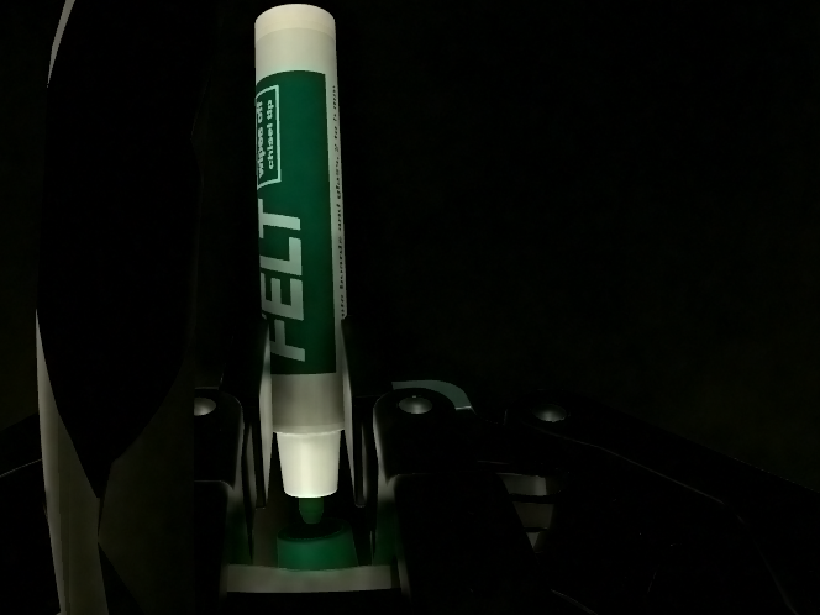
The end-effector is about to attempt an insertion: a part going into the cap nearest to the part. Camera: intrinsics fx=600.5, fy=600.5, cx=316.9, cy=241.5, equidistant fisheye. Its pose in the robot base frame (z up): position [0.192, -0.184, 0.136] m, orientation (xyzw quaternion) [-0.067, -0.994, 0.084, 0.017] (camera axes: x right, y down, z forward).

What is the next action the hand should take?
Tilt the part's back end 5° left, pivoting on its leading end. Move the part 2 mm to the far side. Then slide it straight in.

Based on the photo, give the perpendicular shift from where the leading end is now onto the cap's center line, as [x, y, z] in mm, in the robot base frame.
[-0.2, 0.0, -2.0]

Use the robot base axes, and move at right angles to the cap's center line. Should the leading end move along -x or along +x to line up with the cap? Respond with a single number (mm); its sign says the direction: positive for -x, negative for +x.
0

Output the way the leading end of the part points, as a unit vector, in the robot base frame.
[0.10, 1.00, -0.02]

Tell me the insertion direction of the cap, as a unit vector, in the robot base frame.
[0.02, 1.00, 0.00]
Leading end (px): (312, 522)
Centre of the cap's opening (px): (314, 528)
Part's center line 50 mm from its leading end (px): (302, 287)
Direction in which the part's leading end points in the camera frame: [0.04, 0.99, -0.15]
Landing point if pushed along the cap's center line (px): (313, 531)
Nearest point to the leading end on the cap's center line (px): (312, 519)
